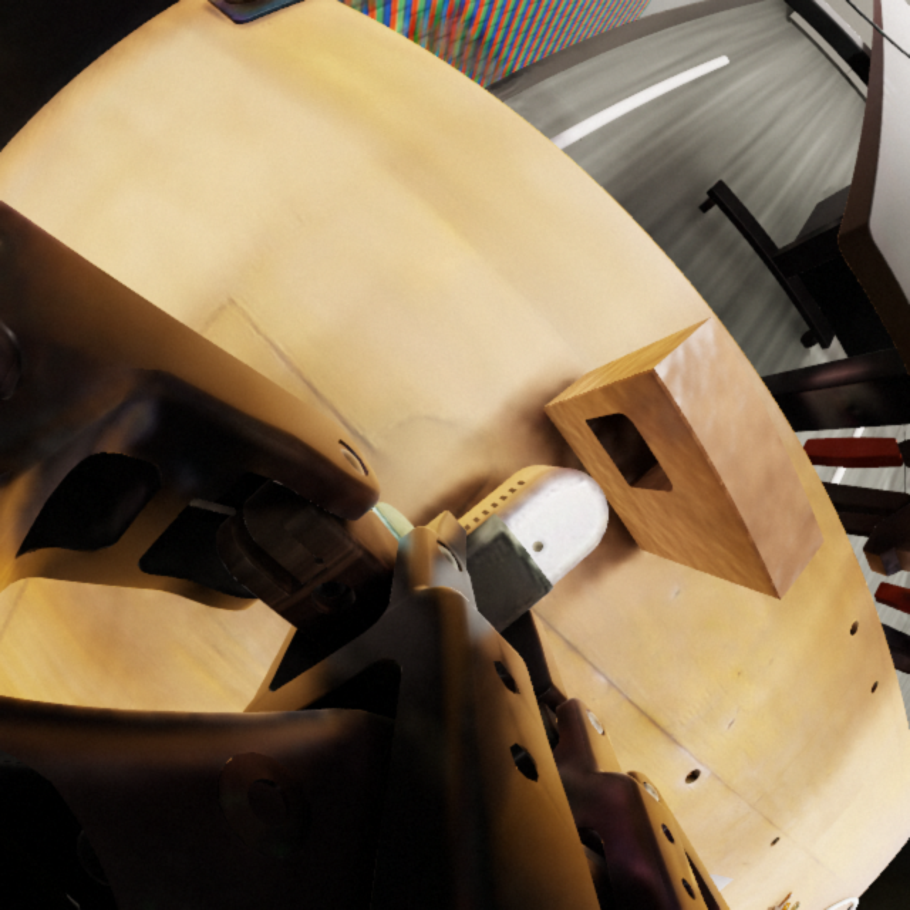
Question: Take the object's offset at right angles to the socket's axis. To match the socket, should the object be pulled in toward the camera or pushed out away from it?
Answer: Pushed out
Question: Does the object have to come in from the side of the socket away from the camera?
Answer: No
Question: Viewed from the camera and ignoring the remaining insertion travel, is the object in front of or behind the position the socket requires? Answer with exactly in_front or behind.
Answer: in_front
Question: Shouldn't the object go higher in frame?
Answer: No
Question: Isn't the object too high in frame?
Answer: Yes
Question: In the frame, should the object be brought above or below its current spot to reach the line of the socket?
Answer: Below
